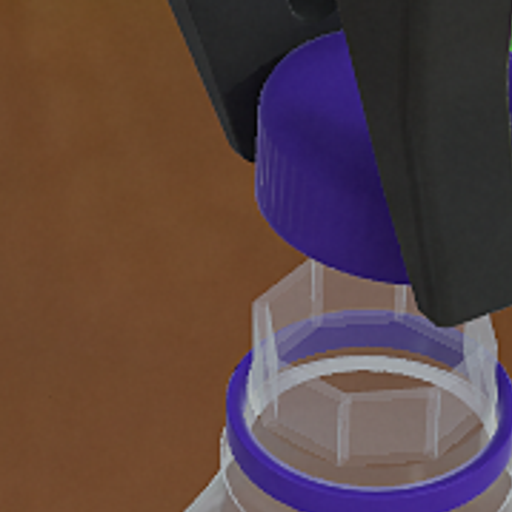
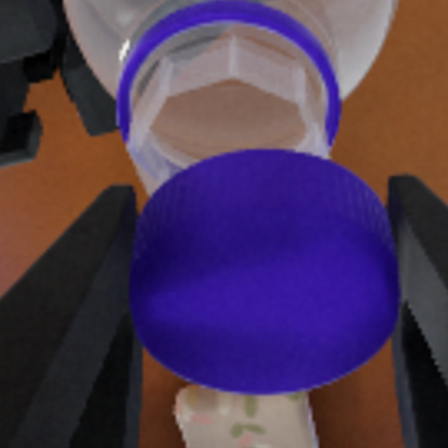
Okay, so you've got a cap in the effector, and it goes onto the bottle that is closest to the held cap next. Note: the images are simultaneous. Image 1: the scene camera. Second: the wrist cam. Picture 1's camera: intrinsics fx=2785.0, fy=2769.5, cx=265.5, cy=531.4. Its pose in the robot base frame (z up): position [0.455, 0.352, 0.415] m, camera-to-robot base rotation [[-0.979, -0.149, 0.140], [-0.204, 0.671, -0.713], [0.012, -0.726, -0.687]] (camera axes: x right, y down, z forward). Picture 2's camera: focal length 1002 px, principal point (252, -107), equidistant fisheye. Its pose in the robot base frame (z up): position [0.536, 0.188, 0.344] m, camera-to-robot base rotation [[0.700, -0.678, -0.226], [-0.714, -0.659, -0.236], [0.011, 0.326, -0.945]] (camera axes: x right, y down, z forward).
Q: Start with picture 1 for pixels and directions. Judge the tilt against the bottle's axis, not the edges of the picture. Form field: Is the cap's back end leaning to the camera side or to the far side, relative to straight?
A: The back end leans 3° to the far side.

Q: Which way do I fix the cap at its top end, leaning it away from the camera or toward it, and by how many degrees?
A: Toward the camera, 3°

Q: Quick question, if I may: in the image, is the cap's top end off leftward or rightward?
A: It is off 4° rightward.

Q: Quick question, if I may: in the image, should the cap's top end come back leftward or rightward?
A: It should come back 4° leftward.

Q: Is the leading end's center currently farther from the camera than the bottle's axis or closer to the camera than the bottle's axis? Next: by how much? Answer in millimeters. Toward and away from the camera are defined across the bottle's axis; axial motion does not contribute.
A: Farther, 6.7 mm

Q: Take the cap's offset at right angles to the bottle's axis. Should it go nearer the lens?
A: Yes
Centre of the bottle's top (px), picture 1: (374, 323)
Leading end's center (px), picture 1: (406, 199)
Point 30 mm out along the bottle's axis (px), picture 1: (388, 66)
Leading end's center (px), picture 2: (263, 246)
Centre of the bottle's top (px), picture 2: (228, 155)
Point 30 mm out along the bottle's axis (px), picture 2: (225, 326)
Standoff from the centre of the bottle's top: 10.2 mm
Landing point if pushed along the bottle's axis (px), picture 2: (261, 194)
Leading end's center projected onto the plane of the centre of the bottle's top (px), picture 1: (401, 282)

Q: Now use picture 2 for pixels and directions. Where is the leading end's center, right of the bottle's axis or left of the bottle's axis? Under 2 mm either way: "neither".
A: Right

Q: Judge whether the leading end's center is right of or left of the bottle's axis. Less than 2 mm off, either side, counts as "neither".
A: Right
